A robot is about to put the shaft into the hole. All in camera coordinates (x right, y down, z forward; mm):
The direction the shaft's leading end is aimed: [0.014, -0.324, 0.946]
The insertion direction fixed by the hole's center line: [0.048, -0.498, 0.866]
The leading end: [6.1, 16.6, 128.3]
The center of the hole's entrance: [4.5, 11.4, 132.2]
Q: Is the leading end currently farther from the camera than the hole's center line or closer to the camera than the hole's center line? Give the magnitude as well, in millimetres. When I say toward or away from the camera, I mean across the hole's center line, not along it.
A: Farther, 2.6 mm
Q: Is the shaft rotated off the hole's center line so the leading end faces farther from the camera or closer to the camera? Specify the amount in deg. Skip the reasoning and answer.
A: Farther, 11°
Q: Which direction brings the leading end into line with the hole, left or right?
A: Left
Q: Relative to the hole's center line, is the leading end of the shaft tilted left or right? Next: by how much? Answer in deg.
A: Left, 2°
